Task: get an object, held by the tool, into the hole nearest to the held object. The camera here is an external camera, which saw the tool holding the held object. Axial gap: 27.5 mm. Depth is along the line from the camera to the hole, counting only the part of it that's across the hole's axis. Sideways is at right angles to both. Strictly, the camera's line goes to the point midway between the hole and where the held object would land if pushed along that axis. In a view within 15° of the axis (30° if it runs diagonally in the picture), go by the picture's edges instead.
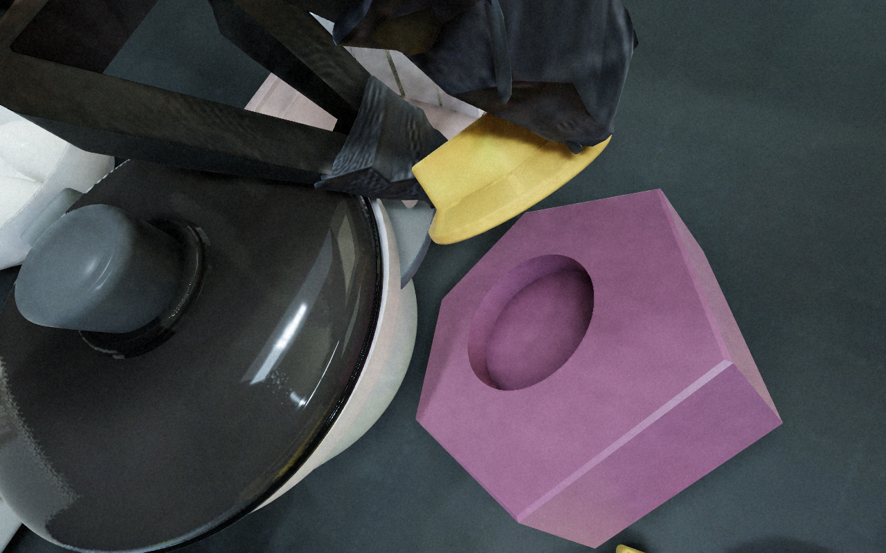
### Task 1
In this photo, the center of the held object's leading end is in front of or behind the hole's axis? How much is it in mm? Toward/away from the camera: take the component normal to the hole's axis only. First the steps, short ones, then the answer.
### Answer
Leading end at [513, 188], hole at [521, 316]
Gap along the axis ≈ 27.5 mm
Pushed straight in, it lands at [594, 270]
Its miss has a component of 19.8 px toward the viewer
Scale that way ≈ 3.05 px/mm
Offset = 19.8 / 3.05 = 6.5 mm
So: in front, 6.5 mm
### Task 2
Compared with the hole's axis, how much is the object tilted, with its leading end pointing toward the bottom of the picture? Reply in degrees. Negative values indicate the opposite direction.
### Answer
+15
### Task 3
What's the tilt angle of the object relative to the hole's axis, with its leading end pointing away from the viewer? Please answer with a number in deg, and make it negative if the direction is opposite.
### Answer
-10
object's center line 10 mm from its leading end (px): [484, 138]
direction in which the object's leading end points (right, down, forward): [0.56, 0.77, 0.30]
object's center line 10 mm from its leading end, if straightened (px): [475, 149]
